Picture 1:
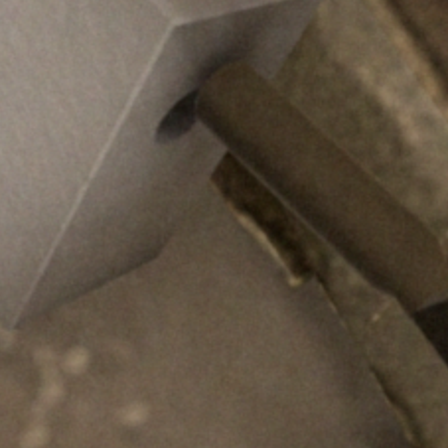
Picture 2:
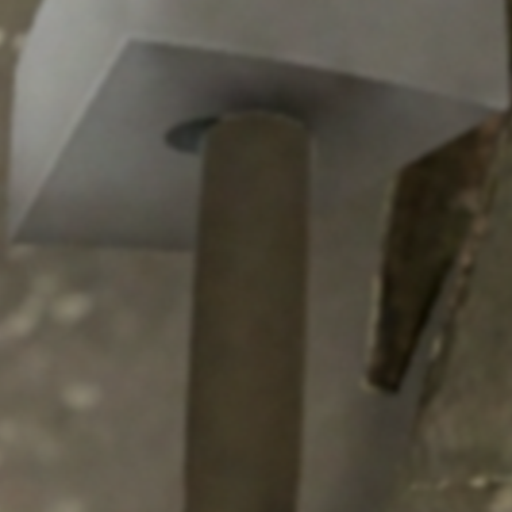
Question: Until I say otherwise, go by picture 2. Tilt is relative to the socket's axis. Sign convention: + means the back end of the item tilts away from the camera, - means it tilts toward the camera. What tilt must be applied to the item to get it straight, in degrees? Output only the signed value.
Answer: +7
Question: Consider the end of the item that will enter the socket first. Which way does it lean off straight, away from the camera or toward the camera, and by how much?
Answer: Away from the camera, 7°
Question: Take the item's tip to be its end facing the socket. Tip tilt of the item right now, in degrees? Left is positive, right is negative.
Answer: -2°
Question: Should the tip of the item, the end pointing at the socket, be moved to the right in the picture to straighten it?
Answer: No
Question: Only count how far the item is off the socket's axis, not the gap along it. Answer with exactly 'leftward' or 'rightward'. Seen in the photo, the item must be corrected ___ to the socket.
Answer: leftward
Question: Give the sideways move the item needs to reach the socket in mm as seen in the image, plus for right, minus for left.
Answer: -3.5 mm
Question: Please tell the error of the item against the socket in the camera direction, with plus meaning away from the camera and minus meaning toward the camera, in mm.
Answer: -5.4 mm
